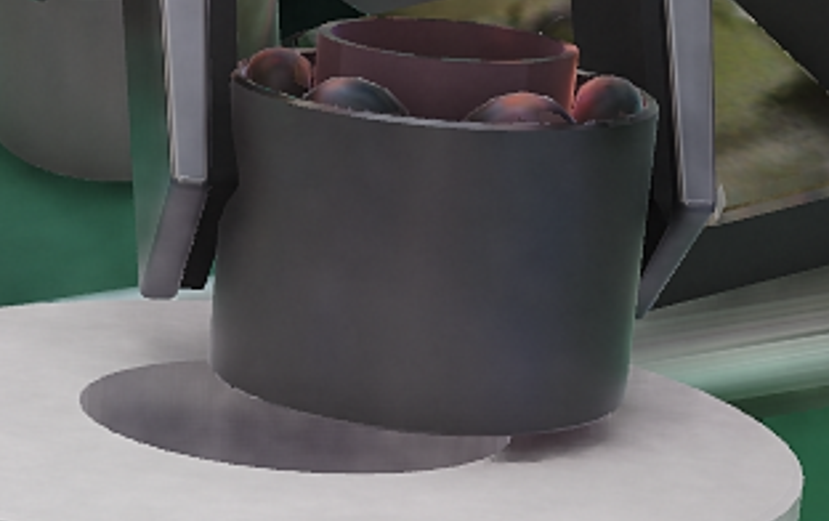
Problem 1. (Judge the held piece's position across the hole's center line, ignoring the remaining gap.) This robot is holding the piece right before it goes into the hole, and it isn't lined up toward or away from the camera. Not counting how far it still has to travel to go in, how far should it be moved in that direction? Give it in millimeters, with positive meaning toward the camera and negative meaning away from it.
+9 mm

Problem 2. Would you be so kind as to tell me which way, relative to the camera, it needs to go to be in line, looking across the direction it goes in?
Toward the camera

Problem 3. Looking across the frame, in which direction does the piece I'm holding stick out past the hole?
To the right.
